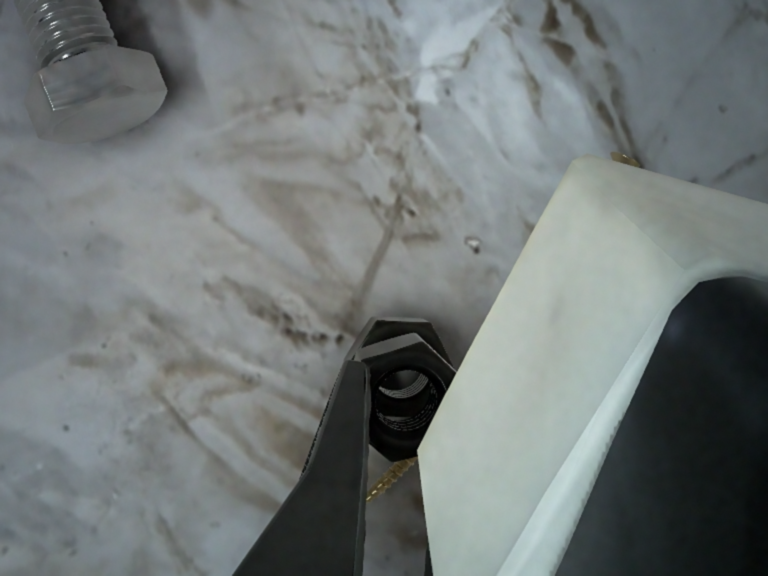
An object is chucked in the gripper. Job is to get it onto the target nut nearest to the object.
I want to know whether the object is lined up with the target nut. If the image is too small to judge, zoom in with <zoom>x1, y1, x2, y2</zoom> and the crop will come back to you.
<zoom>290, 250, 520, 480</zoom>
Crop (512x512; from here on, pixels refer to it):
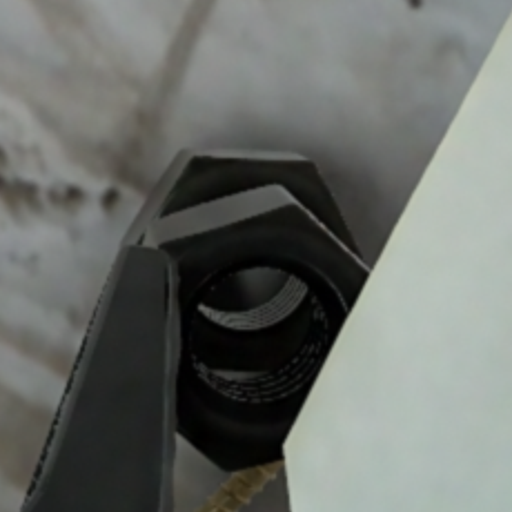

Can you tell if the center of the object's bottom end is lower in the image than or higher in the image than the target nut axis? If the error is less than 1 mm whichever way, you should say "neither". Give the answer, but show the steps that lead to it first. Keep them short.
Leading end at (243, 309), target nut at (248, 266)
Gap along the axis ≈ 10.8 mm
Pushed straight on, it lands at (227, 290)
Its miss has a component of 23.3 px toward the bottom of the picture
Scale that way ≈ 10.36 px/mm
Offset = 23.3 / 10.36 = 2.2 mm
Answer: lower

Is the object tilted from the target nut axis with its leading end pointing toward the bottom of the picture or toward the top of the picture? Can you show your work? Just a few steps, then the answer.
Leading end at (243, 309)
10 mm back along its center line: (259, 337)
If it were straight, that would be at (260, 328)
The difference has a component of 8.4 px toward the bottom of the picture
At about 11.73 px/mm, that's 8.4 / 11.73 = 0.7 mm
Its back end leans asin(0.7 / 10) = 4° that way, so its leading end points toward the top of the picture
Answer: up
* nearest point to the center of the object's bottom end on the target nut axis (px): (266, 283)
